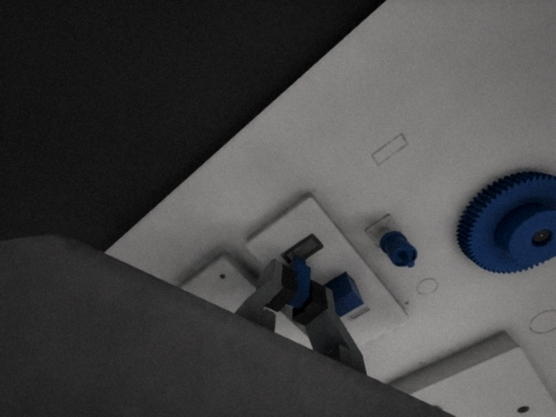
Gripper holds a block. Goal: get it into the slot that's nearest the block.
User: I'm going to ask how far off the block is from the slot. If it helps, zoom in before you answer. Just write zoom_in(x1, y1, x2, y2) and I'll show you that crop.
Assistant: zoom_in(220, 210, 340, 330)
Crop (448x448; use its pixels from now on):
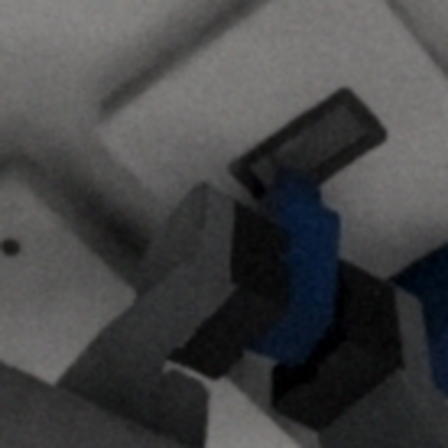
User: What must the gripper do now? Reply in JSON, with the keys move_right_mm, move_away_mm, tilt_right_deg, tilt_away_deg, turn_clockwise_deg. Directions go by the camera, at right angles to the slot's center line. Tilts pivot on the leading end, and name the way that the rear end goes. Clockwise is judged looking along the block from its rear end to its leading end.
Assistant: {"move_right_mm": 6.7, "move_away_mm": -9.4, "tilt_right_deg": -1, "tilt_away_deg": 0, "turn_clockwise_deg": 26}
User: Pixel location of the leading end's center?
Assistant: (274, 215)
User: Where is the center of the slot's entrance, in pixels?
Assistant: (308, 151)
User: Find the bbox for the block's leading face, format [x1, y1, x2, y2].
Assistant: [231, 164, 318, 264]
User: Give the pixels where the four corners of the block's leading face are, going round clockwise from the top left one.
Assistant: (281, 164), (318, 178), (266, 264), (231, 251)
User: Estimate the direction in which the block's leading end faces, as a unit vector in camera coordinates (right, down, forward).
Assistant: [-0.01, -0.38, 0.92]
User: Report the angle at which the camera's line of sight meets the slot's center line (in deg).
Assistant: 33°
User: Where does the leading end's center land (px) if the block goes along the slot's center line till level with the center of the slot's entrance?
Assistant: (273, 204)
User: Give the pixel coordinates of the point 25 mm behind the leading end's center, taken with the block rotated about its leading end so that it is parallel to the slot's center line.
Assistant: (283, 325)
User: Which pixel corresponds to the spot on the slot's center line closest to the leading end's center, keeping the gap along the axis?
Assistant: (309, 162)
